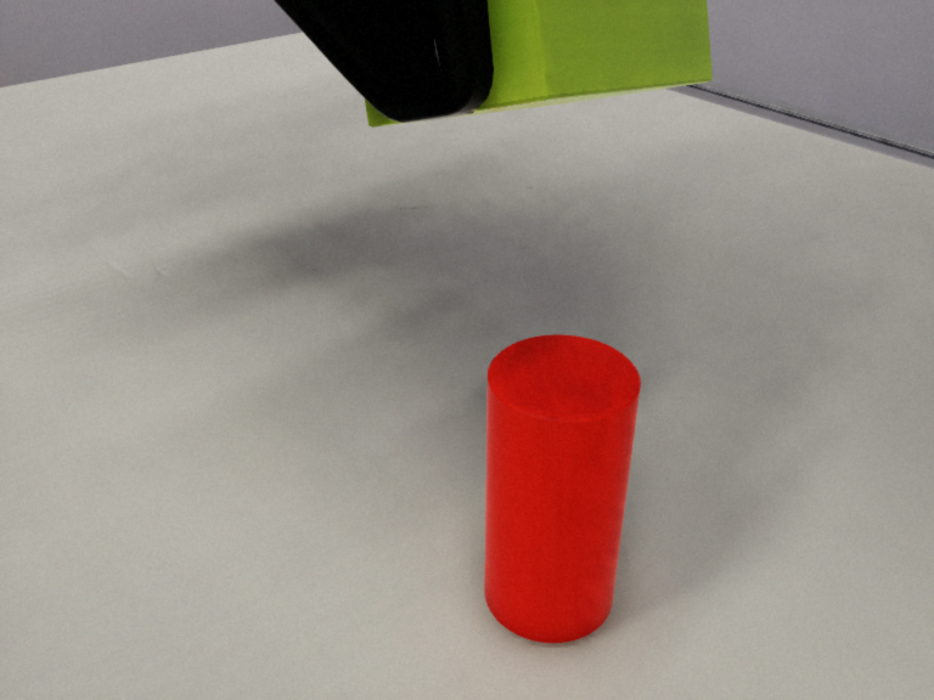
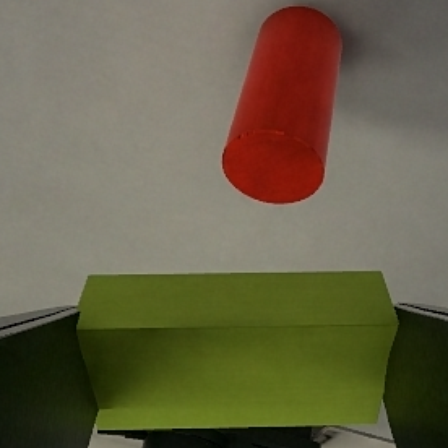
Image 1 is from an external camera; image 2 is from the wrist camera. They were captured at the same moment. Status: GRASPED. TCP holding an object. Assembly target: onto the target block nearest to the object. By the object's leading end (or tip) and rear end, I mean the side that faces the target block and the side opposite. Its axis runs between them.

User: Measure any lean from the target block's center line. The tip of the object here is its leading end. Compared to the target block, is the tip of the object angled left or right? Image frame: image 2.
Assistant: Left.

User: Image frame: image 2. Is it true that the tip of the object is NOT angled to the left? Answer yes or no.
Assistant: no

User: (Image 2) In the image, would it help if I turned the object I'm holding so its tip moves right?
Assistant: Yes

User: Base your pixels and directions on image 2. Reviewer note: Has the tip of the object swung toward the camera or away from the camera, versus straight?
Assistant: The tip has swung 19° away from the camera.

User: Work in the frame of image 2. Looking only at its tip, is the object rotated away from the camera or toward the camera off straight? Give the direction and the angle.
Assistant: Away from the camera, 19°

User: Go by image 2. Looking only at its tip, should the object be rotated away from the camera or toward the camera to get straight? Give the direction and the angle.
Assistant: Toward the camera, 19°

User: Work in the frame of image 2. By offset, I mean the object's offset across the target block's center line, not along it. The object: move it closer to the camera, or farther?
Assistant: Farther
